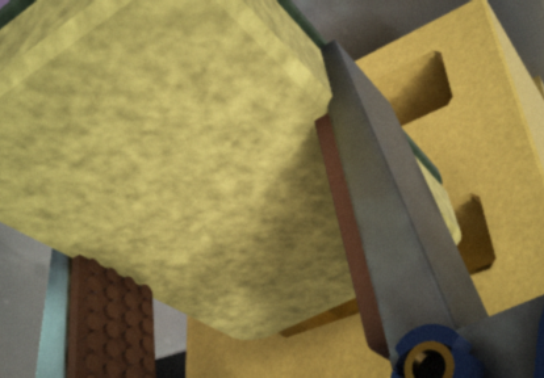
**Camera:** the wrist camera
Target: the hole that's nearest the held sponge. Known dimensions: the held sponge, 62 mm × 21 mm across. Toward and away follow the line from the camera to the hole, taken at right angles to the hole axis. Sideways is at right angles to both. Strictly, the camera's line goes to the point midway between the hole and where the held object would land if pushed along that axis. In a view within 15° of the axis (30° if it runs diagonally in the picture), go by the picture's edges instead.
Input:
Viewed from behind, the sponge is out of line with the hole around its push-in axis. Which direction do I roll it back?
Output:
Clockwise

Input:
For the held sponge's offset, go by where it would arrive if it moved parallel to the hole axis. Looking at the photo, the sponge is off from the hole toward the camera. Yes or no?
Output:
Yes

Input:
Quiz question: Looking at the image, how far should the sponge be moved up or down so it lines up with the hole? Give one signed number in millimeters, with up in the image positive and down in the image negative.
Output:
+4.3 mm

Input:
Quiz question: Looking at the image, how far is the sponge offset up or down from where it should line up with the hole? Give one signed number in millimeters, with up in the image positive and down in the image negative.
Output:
-4.3 mm

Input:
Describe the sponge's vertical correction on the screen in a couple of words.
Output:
Move it up
